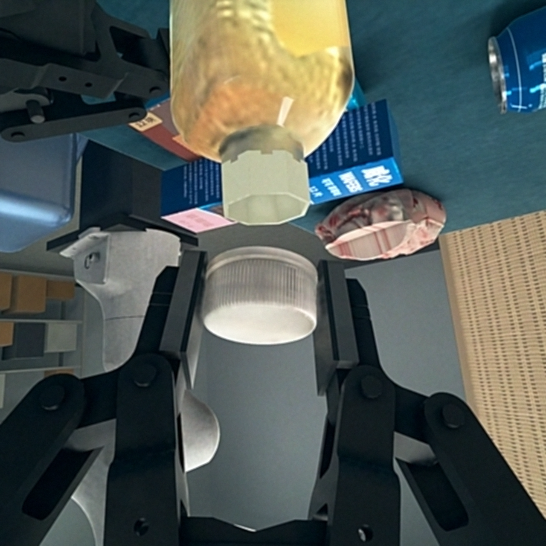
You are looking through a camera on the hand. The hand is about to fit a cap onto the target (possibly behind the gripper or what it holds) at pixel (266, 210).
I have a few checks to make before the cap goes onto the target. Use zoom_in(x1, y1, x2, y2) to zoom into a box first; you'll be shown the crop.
zoom_in(160, 170, 350, 360)
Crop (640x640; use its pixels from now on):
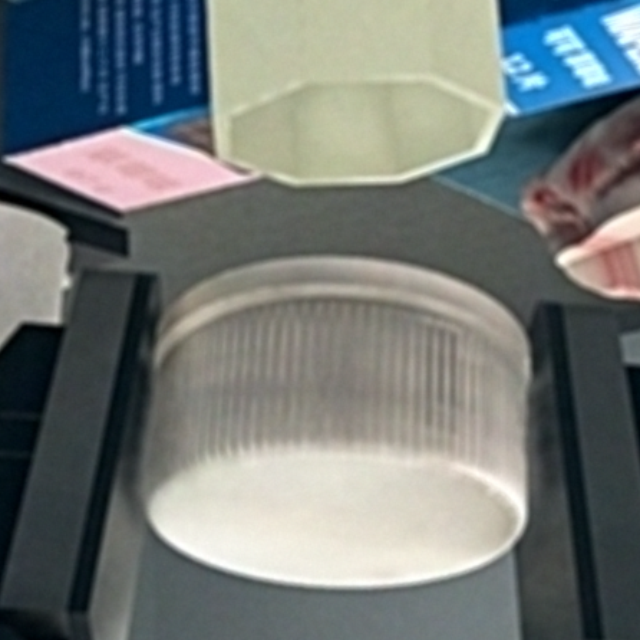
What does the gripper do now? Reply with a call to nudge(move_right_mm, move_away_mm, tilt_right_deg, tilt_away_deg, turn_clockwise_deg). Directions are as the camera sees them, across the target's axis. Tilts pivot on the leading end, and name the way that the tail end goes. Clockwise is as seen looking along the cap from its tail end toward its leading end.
nudge(3.2, 0.0, 5, 17, 0)
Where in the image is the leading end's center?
(342, 357)
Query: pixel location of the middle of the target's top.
(358, 135)
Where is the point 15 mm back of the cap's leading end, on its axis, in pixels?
(336, 498)
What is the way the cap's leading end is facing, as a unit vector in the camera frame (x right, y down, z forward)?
[0.02, -0.87, 0.49]
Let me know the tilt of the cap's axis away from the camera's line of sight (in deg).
61°
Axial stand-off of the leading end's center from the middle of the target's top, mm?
23 mm
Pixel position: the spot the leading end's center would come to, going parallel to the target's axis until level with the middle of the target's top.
(327, 137)
